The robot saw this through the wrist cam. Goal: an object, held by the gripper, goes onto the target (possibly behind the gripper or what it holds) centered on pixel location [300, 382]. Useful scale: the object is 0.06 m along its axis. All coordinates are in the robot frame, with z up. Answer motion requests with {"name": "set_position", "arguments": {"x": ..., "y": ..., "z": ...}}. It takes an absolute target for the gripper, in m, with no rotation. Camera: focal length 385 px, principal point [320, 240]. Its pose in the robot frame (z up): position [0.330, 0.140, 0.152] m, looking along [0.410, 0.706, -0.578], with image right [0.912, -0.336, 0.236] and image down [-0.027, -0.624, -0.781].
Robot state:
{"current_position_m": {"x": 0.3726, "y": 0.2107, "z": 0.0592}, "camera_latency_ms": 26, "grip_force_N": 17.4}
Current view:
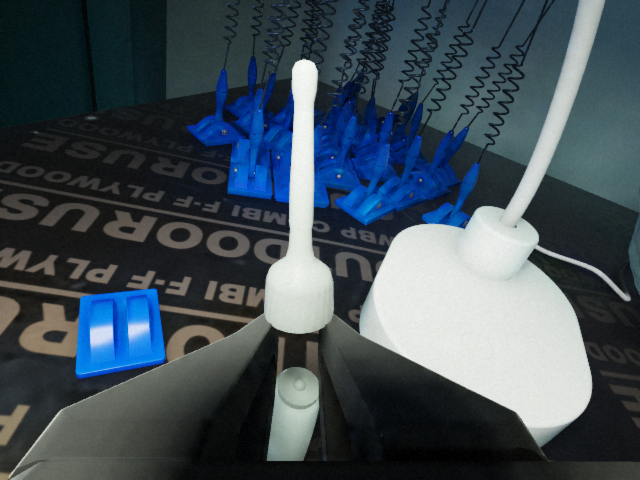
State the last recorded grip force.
17.4 N
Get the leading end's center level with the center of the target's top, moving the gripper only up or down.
{"name": "set_position", "arguments": {"x": 0.3726, "y": 0.2107, "z": 0.0271}}
